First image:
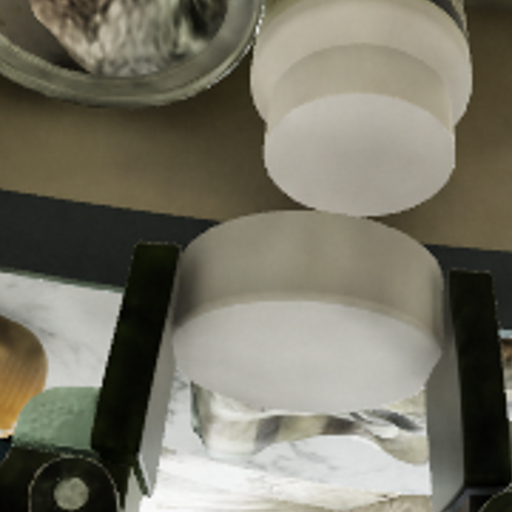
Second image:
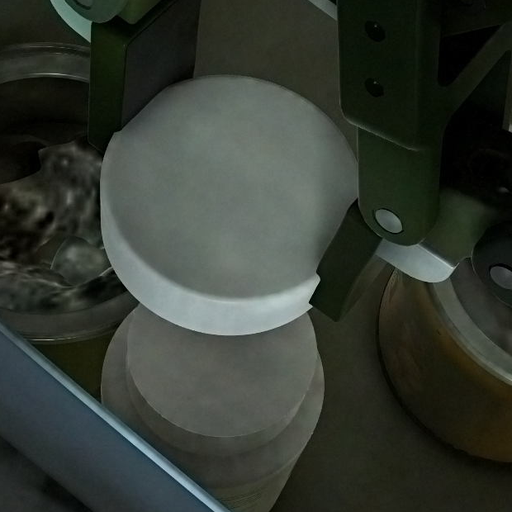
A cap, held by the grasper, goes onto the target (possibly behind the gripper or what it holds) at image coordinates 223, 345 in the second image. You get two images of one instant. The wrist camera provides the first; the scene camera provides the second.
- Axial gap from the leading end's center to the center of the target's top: 36 mm
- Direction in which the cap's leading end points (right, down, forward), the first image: [0.08, -0.73, 0.67]

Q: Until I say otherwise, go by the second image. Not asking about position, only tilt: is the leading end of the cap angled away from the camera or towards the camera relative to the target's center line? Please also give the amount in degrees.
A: 0.7° away
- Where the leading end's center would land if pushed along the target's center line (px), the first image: (320, 134)
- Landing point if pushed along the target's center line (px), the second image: (211, 297)
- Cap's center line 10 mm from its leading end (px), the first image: (306, 336)
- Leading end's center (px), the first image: (309, 285)
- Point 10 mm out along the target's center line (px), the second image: (227, 328)

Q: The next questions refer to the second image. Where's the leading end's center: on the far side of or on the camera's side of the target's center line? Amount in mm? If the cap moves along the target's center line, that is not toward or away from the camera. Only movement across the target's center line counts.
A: 11 mm to the far side

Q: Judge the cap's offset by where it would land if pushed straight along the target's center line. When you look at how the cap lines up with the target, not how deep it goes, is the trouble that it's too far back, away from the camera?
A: Yes
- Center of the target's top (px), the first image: (359, 161)

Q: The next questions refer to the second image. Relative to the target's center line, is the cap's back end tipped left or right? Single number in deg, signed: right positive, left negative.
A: 0.0
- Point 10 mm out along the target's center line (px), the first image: (358, 198)
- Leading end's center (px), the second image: (227, 221)

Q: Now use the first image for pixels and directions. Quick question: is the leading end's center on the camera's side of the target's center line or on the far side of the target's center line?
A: Camera's side

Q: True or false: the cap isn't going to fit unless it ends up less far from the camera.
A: False
